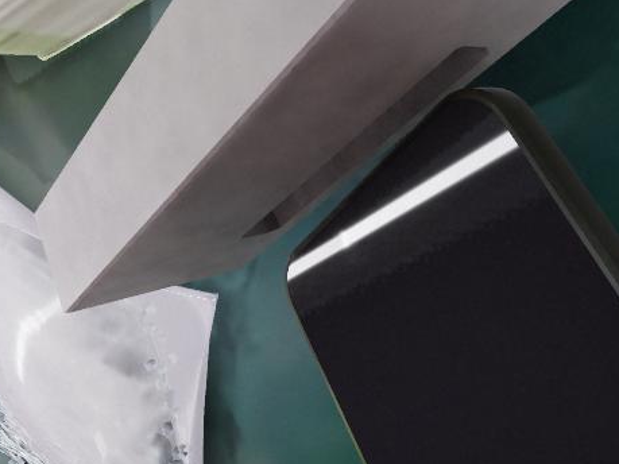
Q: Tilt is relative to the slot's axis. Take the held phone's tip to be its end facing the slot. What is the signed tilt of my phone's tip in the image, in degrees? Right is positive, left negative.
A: -3°
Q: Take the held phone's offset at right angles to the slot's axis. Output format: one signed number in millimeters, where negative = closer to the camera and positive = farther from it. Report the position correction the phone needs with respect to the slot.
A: -1.8
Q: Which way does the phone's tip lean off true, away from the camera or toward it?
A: Away
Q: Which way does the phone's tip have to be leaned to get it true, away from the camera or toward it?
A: Toward
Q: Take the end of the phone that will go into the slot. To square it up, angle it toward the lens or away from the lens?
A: Toward the lens
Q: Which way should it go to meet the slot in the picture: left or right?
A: Left
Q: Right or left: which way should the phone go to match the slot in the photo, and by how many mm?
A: Left, 2.1 mm
